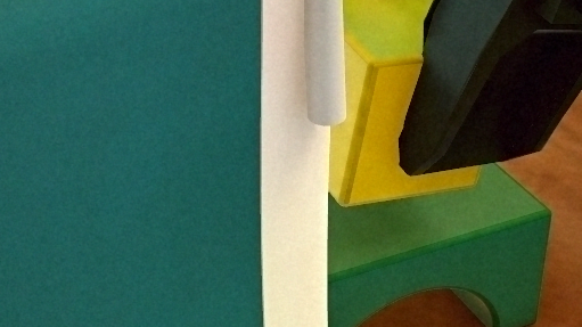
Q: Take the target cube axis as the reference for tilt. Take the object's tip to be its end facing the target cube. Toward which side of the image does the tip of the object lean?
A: Left

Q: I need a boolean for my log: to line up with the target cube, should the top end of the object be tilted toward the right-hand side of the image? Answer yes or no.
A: no

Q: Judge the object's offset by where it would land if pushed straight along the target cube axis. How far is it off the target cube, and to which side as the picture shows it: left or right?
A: 1.8 mm to the left
